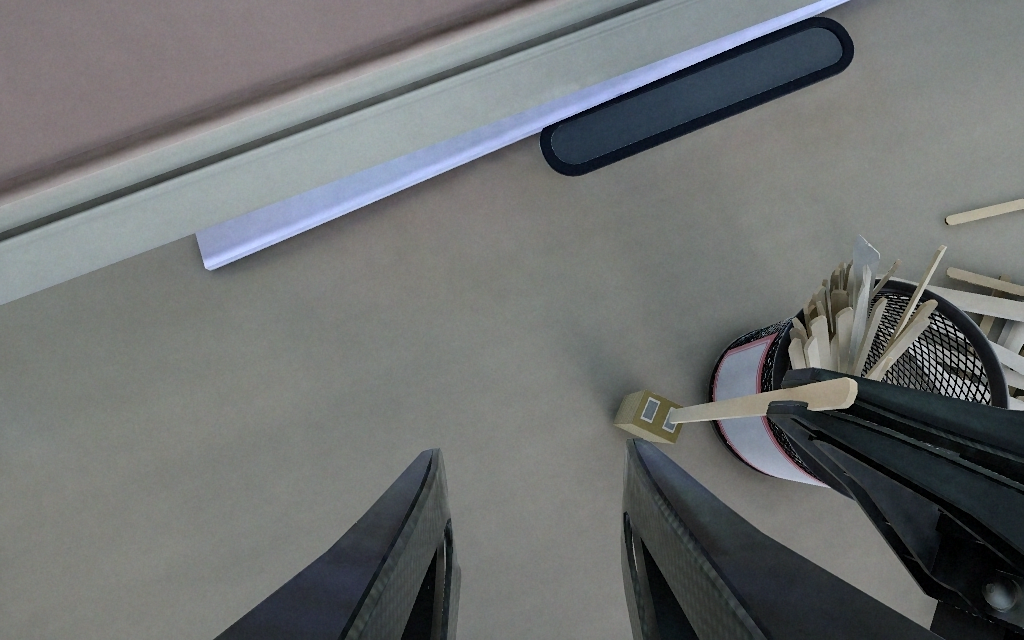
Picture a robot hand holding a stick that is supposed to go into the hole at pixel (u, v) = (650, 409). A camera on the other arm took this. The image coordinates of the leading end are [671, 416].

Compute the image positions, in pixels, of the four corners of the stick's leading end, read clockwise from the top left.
[671, 410], [674, 411], [671, 422], [668, 421]

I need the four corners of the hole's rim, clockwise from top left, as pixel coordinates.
[649, 399], [658, 403], [651, 420], [642, 416]

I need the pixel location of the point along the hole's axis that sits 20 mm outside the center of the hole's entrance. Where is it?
[661, 408]

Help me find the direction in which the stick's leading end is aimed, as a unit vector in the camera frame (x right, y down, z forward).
[0.04, 0.20, 0.98]

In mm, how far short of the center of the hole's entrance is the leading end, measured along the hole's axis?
Can't tell exactly from nearly end-on: roughly 8 to 36 mm. A look from the side would help.

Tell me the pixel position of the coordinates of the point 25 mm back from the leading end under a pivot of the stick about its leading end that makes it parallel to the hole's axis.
[688, 415]

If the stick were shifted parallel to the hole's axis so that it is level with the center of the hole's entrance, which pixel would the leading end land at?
[661, 417]

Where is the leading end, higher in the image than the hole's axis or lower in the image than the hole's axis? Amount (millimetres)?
3.4 mm lower

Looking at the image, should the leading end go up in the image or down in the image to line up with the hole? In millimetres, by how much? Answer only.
3.4 mm up

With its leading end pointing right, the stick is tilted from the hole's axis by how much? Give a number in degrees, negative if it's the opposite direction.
1

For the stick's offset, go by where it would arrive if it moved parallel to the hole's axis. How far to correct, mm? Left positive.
5.0 mm

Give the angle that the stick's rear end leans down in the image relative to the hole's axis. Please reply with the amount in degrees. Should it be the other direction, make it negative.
-1

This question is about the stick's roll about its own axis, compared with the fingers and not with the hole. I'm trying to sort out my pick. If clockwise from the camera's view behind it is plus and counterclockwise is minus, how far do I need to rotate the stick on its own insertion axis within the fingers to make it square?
8°

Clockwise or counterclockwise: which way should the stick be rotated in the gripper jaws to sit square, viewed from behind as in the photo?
Clockwise
